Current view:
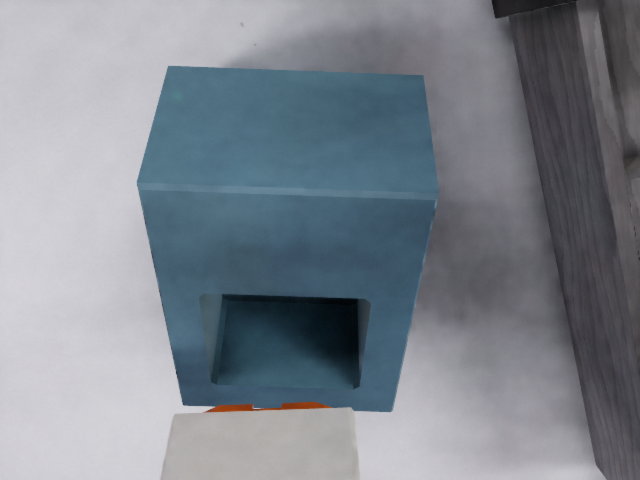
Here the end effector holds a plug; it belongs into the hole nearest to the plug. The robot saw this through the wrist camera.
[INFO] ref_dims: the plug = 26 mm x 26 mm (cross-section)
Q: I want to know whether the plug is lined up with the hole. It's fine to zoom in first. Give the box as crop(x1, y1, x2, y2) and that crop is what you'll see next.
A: crop(120, 100, 500, 480)
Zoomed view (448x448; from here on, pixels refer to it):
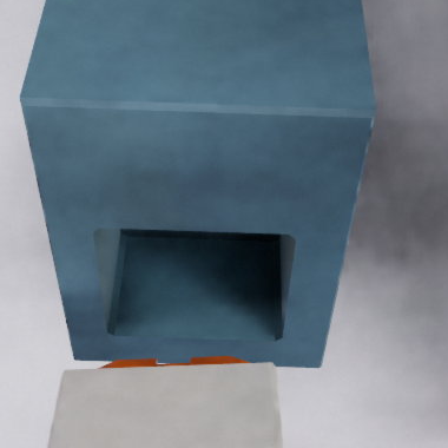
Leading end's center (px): (177, 398)
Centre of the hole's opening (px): (194, 289)
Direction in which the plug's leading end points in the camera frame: [-0.02, -0.52, 0.86]
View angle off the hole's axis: 56°
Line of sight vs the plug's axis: 46°
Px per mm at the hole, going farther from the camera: 4.0

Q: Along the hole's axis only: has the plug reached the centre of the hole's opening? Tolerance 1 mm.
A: No
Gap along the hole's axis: 15.1 mm
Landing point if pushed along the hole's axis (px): (184, 303)

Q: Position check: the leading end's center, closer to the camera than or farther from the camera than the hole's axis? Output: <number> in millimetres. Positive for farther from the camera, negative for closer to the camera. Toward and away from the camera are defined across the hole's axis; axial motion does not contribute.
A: 3.7

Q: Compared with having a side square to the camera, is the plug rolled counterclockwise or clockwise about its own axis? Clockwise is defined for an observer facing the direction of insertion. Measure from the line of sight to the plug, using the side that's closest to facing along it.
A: Counterclockwise

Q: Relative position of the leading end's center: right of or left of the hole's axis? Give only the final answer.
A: Left

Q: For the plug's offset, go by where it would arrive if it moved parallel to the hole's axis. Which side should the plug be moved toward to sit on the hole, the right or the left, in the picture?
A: right

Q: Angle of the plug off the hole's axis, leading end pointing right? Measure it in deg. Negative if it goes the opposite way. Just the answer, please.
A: -1

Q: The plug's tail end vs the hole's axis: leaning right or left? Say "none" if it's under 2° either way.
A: none

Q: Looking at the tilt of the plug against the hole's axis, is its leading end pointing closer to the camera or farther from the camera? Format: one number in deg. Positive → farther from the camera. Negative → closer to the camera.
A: 17

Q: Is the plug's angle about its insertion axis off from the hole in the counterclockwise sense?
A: Yes.

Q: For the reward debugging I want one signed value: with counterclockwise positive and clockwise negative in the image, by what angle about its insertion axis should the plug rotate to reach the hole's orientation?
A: -4°
